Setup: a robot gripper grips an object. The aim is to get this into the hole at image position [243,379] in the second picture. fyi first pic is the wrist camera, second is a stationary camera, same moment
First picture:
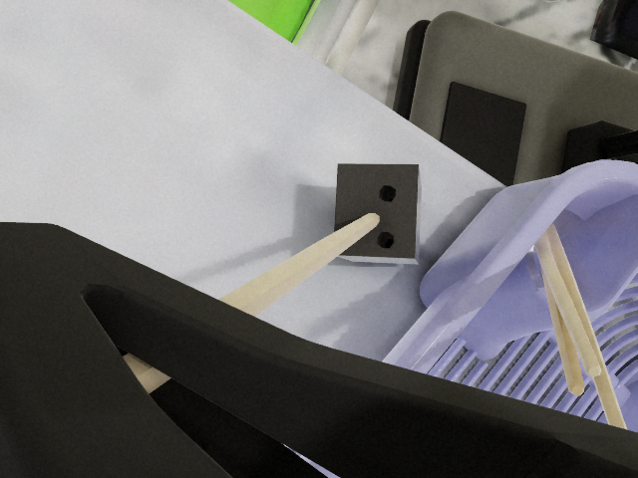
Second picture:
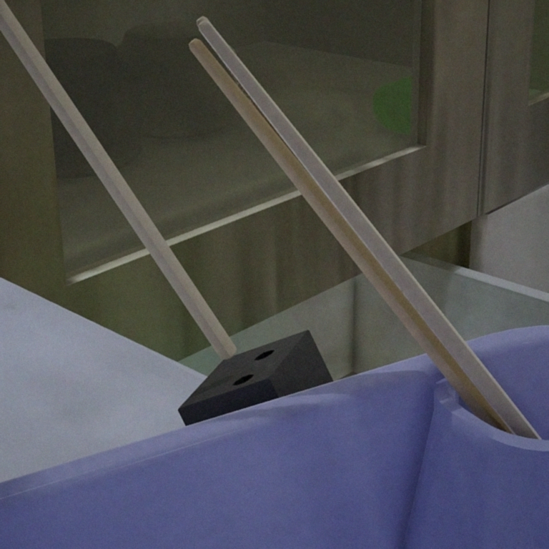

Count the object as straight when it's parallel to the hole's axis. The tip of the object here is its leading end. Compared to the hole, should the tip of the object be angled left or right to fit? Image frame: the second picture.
Left.

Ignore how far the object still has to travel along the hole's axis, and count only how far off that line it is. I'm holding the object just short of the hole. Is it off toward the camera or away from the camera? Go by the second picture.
It's off away from the camera.

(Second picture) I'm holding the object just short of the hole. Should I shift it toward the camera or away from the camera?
I should shift it toward the camera.

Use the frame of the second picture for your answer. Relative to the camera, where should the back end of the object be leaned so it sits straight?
Away from the camera

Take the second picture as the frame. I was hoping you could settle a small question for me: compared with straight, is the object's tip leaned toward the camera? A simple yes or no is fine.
No

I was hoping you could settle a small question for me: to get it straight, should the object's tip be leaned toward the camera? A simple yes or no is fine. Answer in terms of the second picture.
Yes
